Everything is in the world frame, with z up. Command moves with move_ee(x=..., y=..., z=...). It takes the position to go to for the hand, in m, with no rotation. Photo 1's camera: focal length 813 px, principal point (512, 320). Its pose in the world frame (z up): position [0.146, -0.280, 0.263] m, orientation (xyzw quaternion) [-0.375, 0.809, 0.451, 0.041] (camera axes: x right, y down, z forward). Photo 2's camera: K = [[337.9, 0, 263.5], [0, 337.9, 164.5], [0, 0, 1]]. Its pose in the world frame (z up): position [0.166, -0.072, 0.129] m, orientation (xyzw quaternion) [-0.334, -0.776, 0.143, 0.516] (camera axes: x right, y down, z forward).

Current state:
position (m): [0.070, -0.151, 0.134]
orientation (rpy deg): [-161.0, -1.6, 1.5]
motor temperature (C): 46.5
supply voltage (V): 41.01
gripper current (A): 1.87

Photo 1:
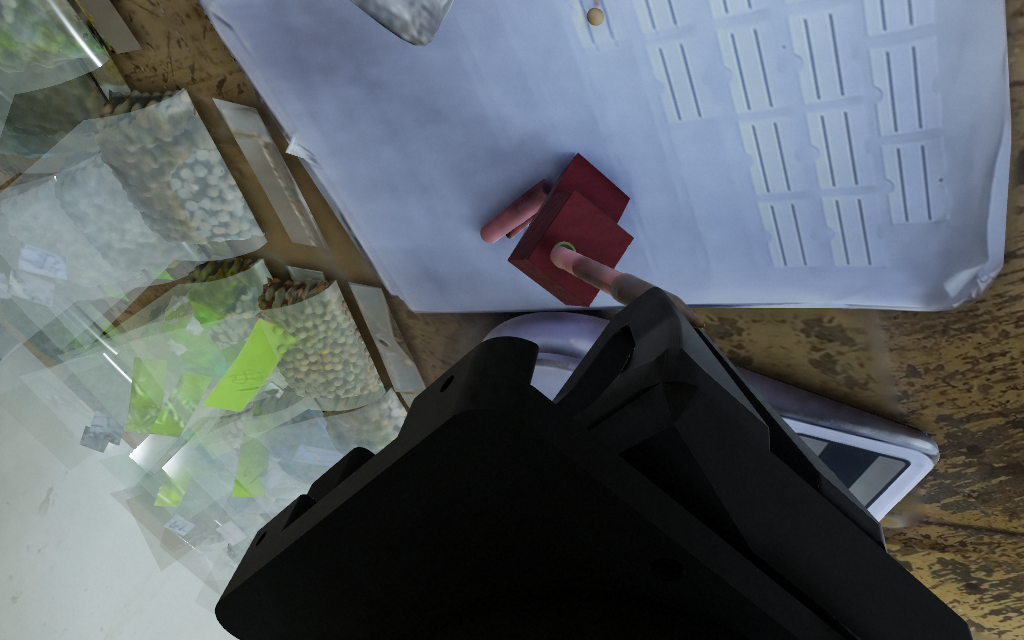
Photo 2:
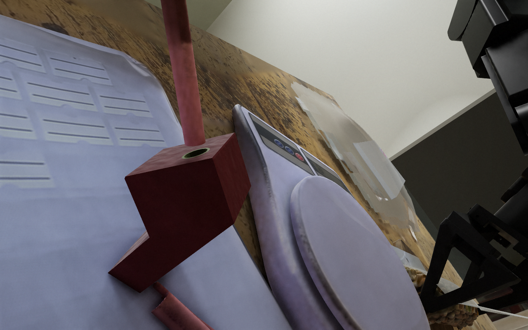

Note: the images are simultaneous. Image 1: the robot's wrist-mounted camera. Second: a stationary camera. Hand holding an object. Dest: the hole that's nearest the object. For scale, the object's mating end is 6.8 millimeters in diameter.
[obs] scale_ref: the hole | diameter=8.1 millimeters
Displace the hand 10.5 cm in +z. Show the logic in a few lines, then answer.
Now at [0.070, -0.151, 0.134]
Move by [0.000, 0.000, 0.105]
x: 0.070 + 0.000 = 0.070
y: -0.151 + 0.000 = -0.151
z: 0.134 + 0.105 = 0.239
Final answer: move_ee(x=0.070, y=-0.151, z=0.239)
